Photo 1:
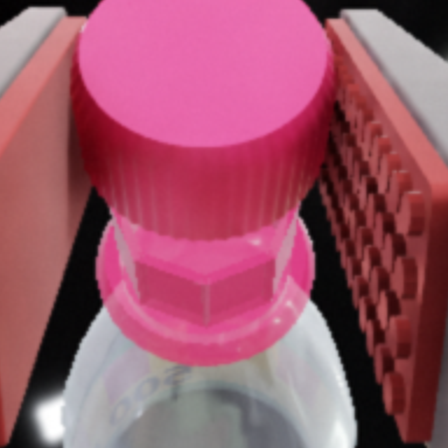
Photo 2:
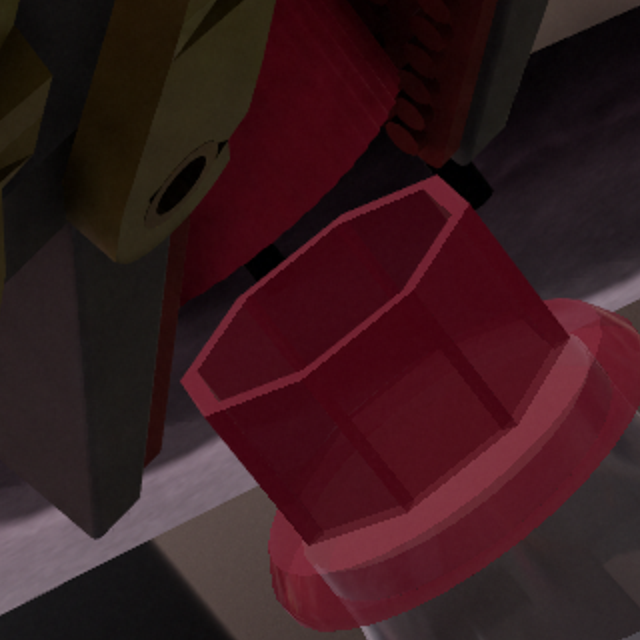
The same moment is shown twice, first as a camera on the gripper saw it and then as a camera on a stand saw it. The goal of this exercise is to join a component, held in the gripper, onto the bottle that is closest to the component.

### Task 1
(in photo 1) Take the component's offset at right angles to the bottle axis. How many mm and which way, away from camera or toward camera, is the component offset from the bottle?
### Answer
3.6 mm away from the camera.

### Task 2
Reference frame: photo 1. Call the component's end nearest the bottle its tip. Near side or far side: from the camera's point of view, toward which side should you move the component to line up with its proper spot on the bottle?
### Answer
Near side
